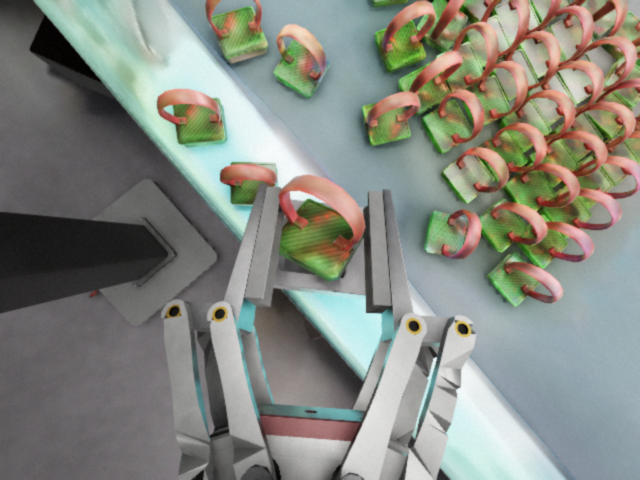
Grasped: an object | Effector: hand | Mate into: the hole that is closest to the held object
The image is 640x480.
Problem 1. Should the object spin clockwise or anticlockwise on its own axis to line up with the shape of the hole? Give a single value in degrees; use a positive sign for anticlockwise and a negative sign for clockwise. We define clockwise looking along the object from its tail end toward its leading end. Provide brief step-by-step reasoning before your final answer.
Across its leading end, its midline runs from (290, 227) to (351, 258)
Matched to the hole, that would run from (285, 238) to (355, 245)
So it's rolled about 24° clockwise
Final answer: 24
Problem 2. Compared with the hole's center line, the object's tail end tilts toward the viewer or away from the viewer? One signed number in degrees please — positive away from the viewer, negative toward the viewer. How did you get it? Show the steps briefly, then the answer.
If it were straight, the object would be seen about 16° from end-on
It's seen about 32° from end-on
Its tail end leans 32 - 16 = 16° away from the viewer, so its leading end points toward the viewer
Final answer: 16
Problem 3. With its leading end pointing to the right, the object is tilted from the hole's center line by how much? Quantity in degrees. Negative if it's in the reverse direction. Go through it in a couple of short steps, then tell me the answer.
Leading end at (320, 241)
30 mm back along its center line: (319, 211)
If it were straight, that would be at (318, 225)
The difference has a component of 2.7 px to the right
At about 1.93 px/mm, that's 2.7 / 1.93 = 1.4 mm
Its tail end leans asin(1.4 / 30) = 3° that way, so its leading end points to the left
Final answer: -3
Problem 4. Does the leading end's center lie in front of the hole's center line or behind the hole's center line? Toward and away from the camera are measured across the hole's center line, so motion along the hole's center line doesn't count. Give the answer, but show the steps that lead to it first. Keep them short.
Leading end at (320, 241), hole at (315, 242)
Gap along the axis ≈ 11.3 mm
Pushed straight in, it lands at (320, 246)
Its miss has a component of 4.2 px toward the viewer
Scale that way ≈ 1.41 px/mm
Offset = 4.2 / 1.41 = 3.0 mm
Final answer: in front
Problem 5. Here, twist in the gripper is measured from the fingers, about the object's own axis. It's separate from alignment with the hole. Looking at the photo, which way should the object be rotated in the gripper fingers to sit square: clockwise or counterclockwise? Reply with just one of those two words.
counterclockwise
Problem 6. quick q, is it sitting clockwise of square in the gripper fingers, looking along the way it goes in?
yes
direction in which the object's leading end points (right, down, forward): [0.01, 0.54, 0.84]
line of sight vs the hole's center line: 16°
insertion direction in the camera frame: [0.02, 0.28, 0.96]
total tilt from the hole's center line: 16°
